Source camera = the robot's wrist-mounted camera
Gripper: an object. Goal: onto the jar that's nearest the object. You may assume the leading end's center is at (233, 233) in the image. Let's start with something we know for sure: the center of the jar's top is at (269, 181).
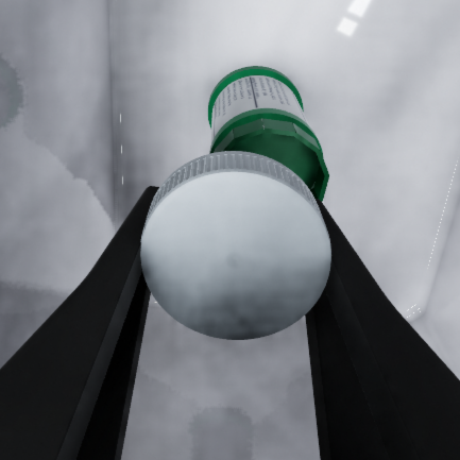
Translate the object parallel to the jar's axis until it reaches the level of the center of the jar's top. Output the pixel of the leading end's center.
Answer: (230, 170)
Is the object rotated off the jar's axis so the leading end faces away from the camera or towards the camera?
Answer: Away
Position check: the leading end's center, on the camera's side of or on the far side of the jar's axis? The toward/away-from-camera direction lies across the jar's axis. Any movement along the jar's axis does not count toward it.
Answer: Camera's side
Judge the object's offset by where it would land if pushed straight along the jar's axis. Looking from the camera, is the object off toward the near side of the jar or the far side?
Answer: Near side
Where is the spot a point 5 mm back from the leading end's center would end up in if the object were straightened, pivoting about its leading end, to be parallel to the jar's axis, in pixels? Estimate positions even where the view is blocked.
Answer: (234, 249)
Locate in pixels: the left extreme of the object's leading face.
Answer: (147, 241)
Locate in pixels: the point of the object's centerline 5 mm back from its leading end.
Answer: (234, 247)
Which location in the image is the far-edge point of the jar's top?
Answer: (274, 229)
